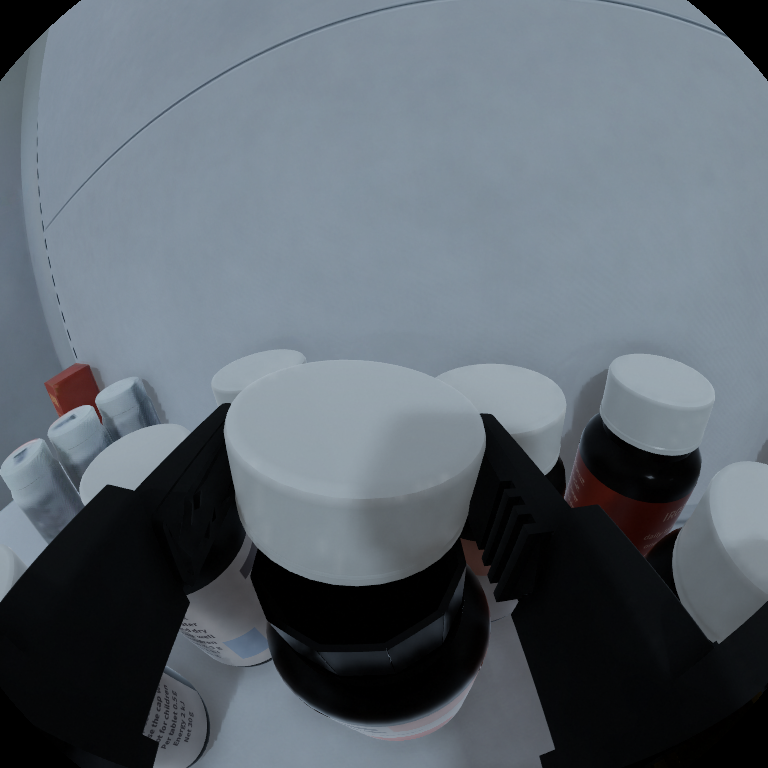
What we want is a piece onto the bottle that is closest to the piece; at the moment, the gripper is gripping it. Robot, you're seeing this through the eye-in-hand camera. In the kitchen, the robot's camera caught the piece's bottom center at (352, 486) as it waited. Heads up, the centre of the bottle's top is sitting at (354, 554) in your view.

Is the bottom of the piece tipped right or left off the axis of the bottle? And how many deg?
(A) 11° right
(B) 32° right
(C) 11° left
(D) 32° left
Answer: C

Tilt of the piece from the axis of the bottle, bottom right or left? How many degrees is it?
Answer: Left, 11°

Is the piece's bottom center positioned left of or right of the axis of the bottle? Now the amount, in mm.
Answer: Right, 3.2 mm

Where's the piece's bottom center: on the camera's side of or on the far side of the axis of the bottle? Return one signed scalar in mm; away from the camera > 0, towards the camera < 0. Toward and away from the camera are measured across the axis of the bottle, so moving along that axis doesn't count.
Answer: 12.7

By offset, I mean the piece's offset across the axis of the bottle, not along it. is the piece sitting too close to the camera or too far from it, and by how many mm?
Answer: too far from the camera, 12.7 mm

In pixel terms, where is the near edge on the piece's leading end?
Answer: (381, 584)

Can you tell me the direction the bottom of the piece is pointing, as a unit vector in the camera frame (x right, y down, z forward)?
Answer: [-0.08, 0.90, 0.42]

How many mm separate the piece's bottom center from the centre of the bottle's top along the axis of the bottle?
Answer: 6.0 mm

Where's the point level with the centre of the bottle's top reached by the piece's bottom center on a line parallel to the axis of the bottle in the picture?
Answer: (357, 505)
